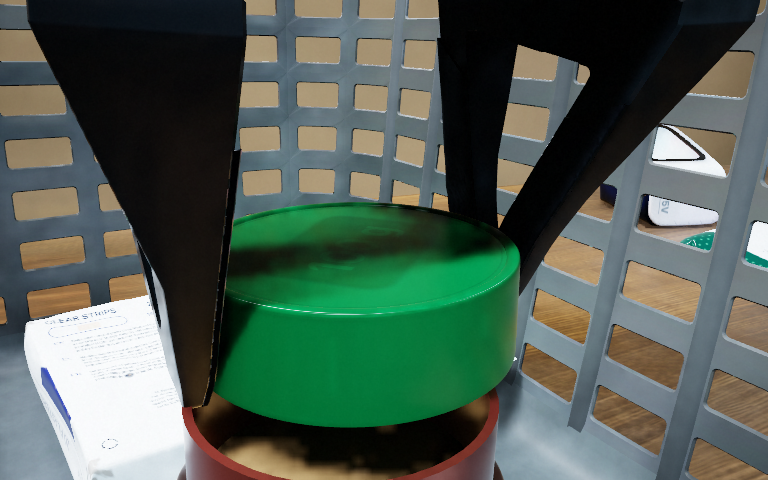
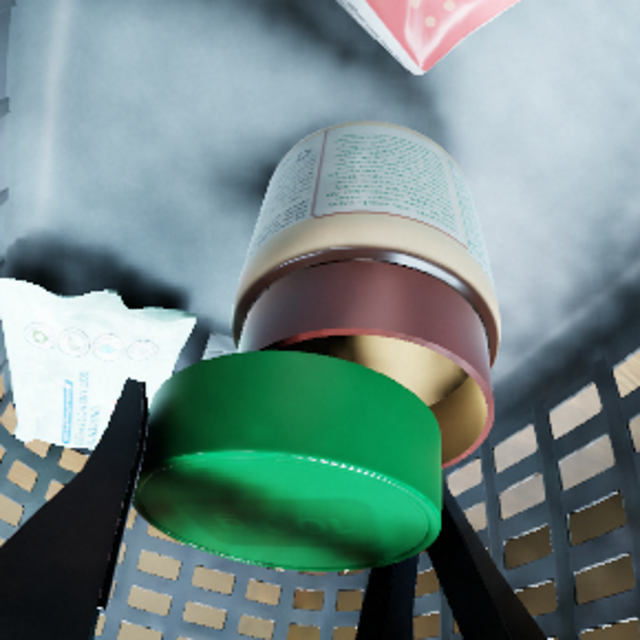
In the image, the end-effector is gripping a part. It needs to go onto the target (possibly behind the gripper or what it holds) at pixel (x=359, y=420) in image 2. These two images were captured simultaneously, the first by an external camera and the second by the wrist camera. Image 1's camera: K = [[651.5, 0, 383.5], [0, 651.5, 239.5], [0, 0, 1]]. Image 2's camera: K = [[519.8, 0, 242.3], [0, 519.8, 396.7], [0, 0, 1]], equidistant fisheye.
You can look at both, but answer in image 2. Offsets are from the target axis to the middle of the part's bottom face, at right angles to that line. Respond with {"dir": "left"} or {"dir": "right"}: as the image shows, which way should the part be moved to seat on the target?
{"dir": "right"}
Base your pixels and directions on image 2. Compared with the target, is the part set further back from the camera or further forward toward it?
Further back
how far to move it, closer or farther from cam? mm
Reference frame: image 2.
closer, 7.8 mm
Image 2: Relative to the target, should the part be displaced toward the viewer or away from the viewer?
Toward the viewer
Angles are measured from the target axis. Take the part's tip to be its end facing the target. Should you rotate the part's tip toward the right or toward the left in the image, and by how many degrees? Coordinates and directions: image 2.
Toward the right, 2°
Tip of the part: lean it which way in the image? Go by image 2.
Right
